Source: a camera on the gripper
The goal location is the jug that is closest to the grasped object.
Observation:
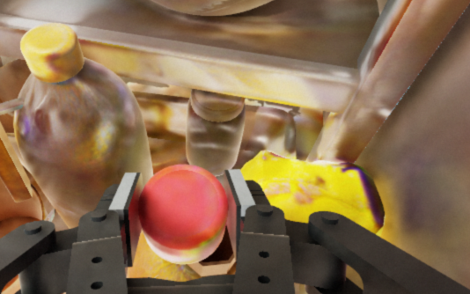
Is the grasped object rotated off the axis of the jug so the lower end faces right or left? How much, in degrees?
Right, 0.3°
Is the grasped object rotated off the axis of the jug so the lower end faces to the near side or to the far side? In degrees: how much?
Far side, 0.7°
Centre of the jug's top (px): (212, 232)
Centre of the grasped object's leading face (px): (184, 222)
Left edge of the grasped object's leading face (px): (143, 219)
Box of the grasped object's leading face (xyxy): [143, 185, 224, 265]
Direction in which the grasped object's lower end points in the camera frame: [0.00, 0.59, 0.80]
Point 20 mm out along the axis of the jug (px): (214, 214)
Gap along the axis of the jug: 6.2 mm
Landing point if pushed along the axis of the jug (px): (184, 228)
